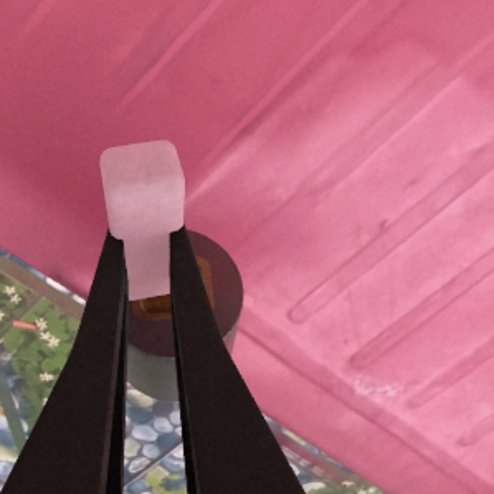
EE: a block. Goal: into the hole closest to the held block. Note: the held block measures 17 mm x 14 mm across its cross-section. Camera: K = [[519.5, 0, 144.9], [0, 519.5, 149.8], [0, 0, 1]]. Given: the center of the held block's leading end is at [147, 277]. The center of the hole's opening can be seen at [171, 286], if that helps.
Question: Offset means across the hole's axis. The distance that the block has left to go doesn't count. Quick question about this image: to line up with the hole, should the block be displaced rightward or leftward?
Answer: It should be displaced rightward.
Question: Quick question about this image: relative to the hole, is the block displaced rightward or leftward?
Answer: It's displaced leftward.
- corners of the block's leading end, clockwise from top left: [116, 262], [171, 252], [180, 293], [122, 304]
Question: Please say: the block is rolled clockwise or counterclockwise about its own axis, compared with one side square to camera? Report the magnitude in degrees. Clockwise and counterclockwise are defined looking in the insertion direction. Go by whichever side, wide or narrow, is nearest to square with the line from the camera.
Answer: counterclockwise, 7.1°
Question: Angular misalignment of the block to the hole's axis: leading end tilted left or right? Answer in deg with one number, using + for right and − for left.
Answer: -0.2
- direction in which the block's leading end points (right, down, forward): [0.03, 0.67, 0.74]
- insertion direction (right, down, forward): [0.04, 0.67, 0.74]
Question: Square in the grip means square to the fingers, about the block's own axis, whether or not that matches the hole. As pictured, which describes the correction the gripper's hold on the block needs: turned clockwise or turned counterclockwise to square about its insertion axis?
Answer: It needs to be turned clockwise.
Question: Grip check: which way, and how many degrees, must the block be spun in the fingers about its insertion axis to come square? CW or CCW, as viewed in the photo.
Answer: CW 9.3°
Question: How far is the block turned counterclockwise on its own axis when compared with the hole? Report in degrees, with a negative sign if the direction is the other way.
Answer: 9.0
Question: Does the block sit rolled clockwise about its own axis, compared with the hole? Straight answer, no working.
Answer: no
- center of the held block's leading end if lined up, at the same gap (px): [171, 275]
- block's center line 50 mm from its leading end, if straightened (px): [140, 160]
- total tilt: 0.4°
